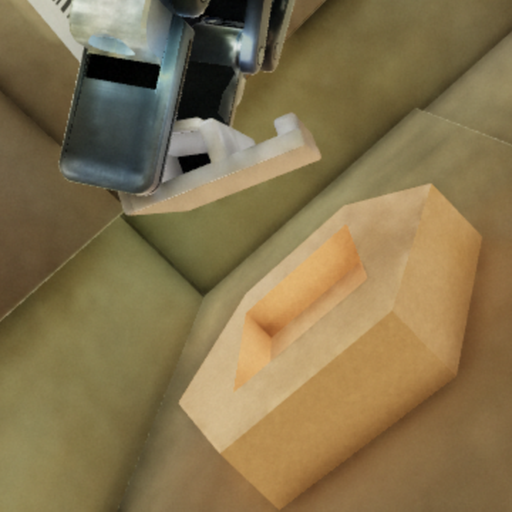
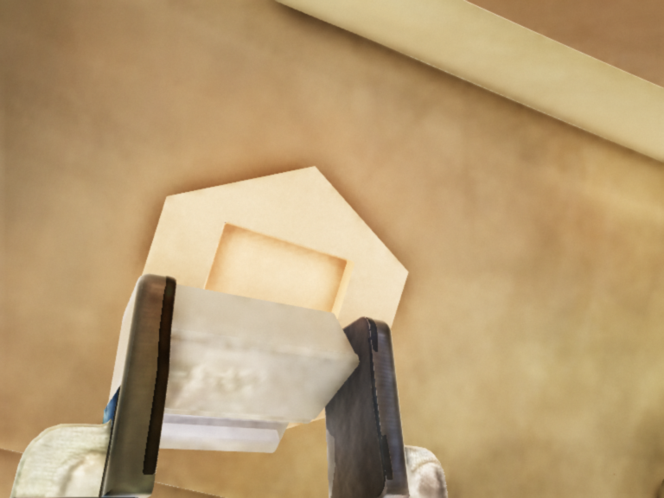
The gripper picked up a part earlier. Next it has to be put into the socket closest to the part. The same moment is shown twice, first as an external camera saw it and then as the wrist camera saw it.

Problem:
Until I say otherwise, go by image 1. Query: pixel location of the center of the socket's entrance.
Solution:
[296, 298]
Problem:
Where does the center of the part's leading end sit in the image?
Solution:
[235, 184]
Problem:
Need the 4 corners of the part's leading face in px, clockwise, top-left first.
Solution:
[124, 216], [306, 144], [322, 159], [187, 211]
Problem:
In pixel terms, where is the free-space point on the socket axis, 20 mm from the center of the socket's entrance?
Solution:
[245, 247]
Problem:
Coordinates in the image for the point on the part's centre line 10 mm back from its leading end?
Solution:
[222, 146]
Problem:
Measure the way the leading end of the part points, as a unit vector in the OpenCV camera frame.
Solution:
[0.34, 0.93, -0.12]
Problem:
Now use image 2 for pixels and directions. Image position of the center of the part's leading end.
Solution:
[227, 366]
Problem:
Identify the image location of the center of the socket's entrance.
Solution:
[271, 306]
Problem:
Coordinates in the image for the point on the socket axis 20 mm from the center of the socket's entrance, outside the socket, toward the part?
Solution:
[275, 317]
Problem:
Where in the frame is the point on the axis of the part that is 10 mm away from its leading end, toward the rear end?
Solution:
[233, 394]
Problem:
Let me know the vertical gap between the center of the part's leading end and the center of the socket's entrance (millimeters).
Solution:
35.1
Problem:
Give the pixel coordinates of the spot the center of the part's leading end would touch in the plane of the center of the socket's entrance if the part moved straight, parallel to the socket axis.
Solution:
[230, 335]
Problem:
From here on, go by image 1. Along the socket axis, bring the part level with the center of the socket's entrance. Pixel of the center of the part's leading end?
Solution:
[333, 282]
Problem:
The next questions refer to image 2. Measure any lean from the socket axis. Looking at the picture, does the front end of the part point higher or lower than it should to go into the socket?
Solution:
higher
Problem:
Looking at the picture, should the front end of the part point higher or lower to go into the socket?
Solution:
lower
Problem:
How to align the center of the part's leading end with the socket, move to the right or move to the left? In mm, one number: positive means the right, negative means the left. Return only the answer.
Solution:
13.1
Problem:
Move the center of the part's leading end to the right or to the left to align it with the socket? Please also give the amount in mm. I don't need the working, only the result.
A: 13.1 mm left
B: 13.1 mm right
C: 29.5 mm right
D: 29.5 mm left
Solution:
B
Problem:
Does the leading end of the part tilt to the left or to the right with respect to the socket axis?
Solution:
left
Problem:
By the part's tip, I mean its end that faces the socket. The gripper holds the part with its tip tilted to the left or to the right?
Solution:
The tip is tilted to the left.
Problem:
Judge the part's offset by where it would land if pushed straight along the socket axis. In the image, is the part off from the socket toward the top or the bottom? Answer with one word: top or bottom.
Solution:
bottom
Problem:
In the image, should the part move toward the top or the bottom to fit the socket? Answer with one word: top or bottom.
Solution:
top
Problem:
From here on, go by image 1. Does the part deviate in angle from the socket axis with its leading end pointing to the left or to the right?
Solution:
left
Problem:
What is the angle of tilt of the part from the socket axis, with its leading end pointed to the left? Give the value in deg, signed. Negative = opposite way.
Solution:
25
